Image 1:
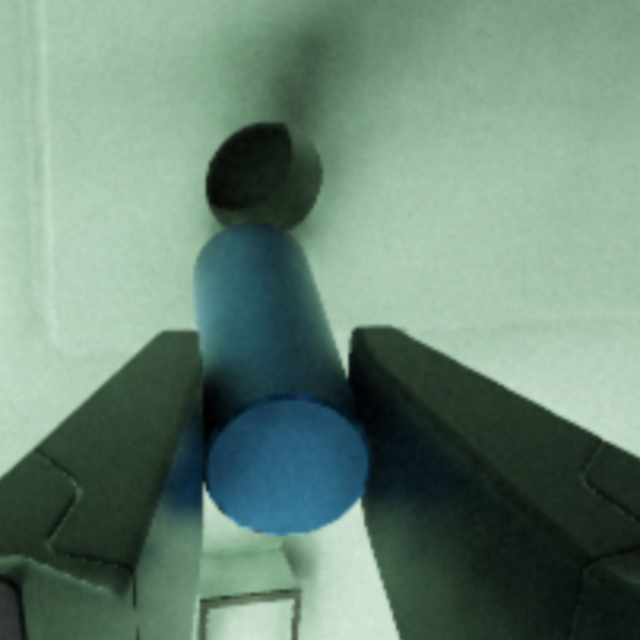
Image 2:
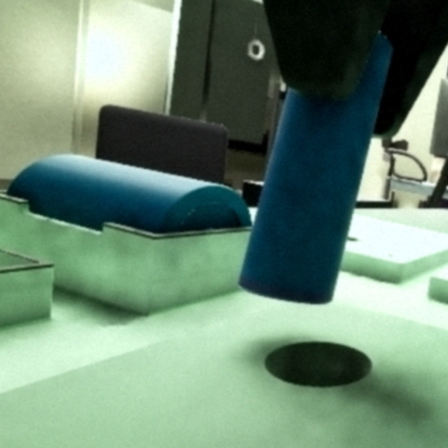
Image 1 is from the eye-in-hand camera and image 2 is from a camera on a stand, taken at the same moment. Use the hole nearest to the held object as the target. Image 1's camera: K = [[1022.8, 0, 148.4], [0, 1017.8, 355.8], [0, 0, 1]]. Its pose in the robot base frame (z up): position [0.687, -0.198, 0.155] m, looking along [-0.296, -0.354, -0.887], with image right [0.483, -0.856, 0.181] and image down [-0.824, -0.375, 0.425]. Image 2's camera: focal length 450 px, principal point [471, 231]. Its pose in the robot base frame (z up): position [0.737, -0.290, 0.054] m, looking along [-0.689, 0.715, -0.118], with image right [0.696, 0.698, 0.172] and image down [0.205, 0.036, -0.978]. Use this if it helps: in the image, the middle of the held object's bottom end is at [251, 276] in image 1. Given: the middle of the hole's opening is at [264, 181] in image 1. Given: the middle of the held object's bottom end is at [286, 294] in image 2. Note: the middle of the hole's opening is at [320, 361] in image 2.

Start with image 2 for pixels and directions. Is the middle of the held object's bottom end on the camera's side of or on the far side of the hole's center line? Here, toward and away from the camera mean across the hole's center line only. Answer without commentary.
Far side
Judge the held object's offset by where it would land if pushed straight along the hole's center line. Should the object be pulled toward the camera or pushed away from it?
pulled
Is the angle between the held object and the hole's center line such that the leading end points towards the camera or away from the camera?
Towards
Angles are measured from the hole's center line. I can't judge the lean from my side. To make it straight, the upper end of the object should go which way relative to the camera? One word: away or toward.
toward
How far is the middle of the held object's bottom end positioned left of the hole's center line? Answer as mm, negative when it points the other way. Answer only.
7.0
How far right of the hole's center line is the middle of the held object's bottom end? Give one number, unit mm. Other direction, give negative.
-7.0
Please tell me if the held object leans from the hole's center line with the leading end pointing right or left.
Left
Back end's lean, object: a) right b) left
a
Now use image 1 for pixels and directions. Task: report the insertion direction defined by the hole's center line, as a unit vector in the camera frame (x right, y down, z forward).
[-0.18, -0.42, 0.89]
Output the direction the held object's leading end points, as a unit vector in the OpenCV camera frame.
[0.02, -0.44, 0.90]
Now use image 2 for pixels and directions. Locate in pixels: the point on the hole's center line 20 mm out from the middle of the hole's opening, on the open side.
[336, 244]
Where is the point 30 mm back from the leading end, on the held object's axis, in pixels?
[327, 134]
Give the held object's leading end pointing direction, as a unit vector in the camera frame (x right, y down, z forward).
[-0.22, 0.97, -0.08]
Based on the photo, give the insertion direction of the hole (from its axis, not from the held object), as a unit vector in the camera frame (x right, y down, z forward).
[-0.17, 0.98, 0.12]
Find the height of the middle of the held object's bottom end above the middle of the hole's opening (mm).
8.1 mm
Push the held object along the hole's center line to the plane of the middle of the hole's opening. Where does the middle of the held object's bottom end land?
[280, 338]
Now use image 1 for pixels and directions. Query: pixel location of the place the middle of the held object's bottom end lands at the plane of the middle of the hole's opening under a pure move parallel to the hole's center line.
[235, 256]
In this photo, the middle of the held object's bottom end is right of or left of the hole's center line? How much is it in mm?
Left, 3.8 mm
